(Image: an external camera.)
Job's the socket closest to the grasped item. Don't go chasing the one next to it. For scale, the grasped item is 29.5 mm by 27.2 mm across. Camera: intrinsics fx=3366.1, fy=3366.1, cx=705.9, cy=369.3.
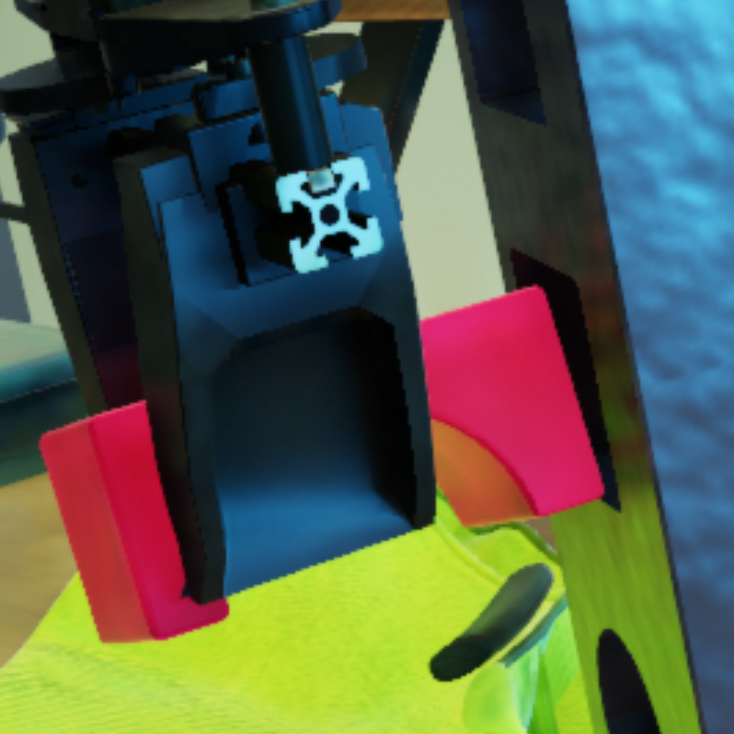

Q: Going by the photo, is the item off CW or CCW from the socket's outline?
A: It's off 13° CCW.
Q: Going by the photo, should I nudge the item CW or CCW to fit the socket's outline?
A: Nudge it 13° CW.
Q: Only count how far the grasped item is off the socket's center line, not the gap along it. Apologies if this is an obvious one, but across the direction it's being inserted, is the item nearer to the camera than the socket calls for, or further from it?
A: further
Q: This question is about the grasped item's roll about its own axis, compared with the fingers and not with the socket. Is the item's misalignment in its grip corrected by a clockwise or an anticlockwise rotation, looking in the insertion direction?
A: Clockwise
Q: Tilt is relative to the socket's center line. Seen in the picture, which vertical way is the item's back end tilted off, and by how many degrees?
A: Down, 3°
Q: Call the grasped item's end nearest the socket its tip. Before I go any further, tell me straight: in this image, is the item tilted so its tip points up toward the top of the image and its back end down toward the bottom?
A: Yes
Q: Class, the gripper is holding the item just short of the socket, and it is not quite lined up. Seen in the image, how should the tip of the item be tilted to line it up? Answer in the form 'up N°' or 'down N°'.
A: down 3°
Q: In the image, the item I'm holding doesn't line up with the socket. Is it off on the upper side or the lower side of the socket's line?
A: lower
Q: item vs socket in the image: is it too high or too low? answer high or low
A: low
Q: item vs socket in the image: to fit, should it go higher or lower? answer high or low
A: high
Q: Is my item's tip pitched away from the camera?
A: Yes.
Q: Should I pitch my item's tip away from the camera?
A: No.
